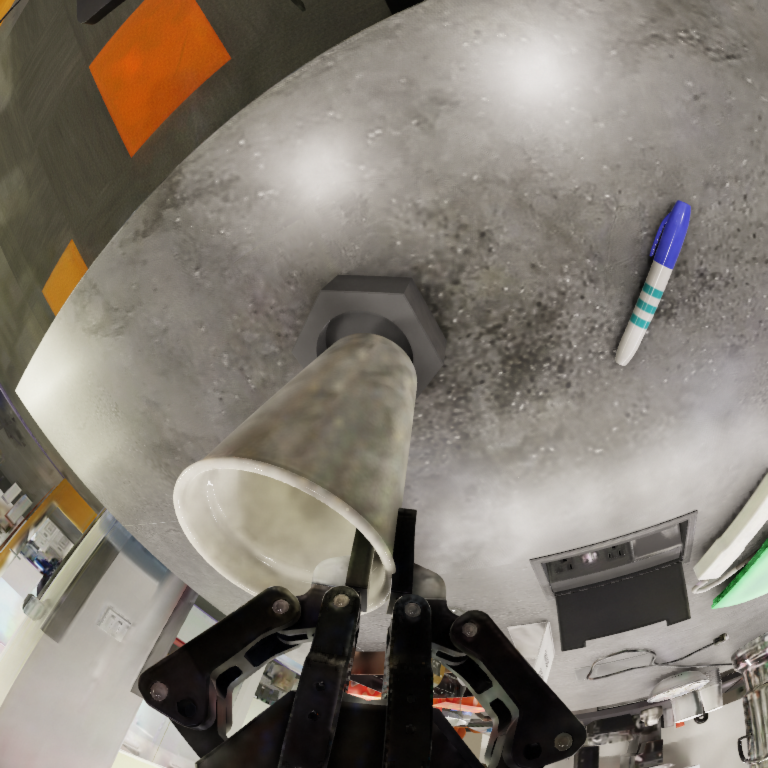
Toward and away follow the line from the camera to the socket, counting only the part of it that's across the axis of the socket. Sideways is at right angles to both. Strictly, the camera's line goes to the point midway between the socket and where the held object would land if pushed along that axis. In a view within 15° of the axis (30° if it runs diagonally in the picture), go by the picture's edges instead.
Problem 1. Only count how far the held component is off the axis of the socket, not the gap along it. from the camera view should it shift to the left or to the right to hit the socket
to the left
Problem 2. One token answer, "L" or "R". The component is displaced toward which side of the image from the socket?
R
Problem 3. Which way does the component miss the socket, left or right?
right
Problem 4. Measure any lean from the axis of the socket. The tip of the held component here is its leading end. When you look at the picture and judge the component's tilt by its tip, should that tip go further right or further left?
The tip should go further left.
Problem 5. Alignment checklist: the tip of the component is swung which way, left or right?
right
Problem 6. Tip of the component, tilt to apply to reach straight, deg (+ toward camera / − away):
3°
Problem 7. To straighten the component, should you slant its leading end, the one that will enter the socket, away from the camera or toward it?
toward
